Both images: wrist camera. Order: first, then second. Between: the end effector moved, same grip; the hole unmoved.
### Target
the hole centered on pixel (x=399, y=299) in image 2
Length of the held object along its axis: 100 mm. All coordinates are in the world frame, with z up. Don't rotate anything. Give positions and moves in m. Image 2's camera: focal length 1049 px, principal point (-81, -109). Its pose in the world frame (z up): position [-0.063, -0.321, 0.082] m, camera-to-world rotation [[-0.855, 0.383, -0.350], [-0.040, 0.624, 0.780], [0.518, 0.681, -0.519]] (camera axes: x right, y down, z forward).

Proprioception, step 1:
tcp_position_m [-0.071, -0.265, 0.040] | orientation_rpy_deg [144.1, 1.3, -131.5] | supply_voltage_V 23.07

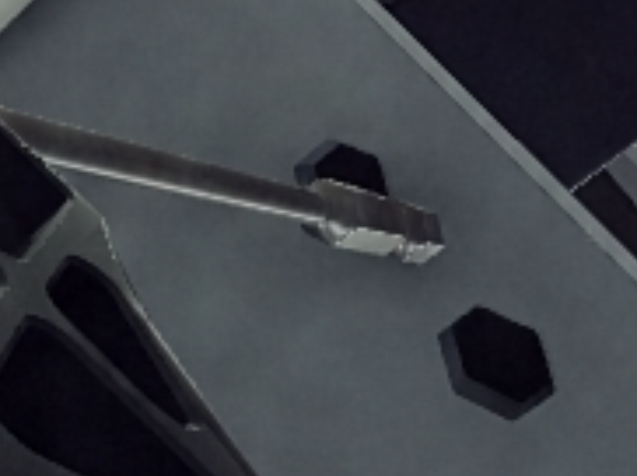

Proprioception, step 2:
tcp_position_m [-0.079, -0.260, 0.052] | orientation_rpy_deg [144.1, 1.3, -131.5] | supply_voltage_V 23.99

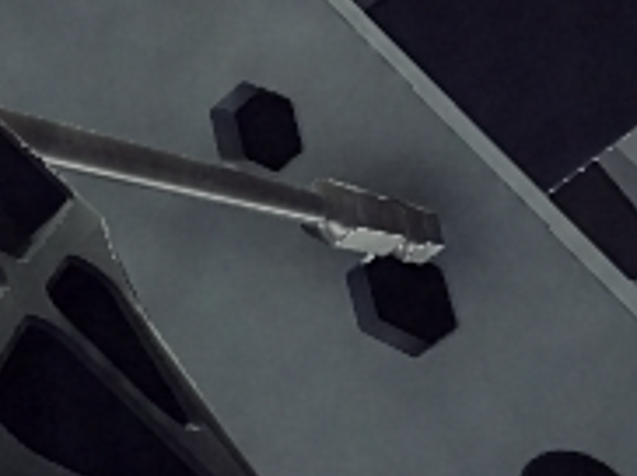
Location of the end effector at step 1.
[-0.071, -0.265, 0.040]
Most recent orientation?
[144.1, 1.3, -131.5]
